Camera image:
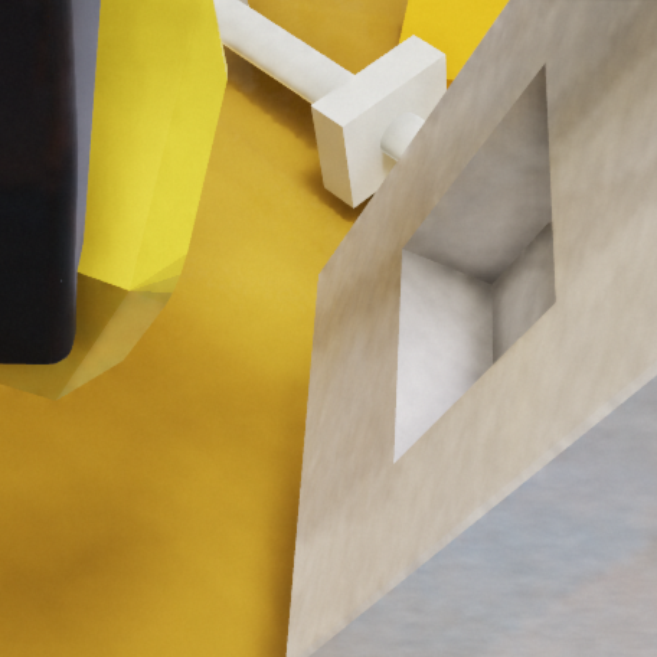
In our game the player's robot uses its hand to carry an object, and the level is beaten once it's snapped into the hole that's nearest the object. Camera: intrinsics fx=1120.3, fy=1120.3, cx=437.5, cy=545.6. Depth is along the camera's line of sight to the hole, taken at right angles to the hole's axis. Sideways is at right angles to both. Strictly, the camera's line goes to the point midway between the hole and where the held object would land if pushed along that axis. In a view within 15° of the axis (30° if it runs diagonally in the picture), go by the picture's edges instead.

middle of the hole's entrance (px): (466, 271)
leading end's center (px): (170, 222)
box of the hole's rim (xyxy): [393, 62, 555, 463]
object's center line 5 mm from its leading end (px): (121, 202)
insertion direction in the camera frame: [0.87, 0.24, 0.43]
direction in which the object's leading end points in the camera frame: [0.86, 0.25, 0.43]
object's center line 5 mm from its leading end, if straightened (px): (120, 203)
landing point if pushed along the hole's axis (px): (467, 333)
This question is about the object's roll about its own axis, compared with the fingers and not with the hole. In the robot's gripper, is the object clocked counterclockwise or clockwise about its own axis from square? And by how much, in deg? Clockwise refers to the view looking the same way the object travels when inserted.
11.0° clockwise
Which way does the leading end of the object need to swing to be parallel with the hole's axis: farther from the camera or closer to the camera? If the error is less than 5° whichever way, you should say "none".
none
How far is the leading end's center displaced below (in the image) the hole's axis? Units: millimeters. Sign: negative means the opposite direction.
6.6
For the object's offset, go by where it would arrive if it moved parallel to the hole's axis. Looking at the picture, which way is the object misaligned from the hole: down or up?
Down
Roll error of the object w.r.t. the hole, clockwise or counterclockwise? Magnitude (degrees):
14.2° clockwise
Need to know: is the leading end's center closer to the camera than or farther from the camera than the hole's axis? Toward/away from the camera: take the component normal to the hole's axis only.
closer
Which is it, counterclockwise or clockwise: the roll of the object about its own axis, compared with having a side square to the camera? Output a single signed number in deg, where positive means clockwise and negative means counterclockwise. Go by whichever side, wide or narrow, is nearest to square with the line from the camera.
-28.8
